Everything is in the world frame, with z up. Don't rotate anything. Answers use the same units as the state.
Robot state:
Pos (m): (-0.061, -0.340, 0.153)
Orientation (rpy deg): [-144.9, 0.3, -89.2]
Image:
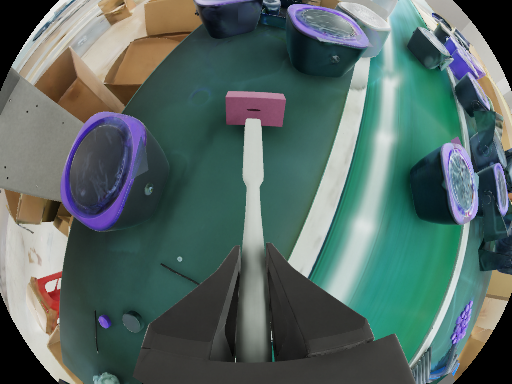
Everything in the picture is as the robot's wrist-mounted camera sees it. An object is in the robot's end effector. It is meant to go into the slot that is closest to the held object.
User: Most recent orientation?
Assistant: [-144.9, 0.3, -89.2]
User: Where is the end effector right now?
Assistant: (-0.061, -0.340, 0.153)
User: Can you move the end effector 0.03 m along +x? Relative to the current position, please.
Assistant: (0.030, 0.000, 0.000)
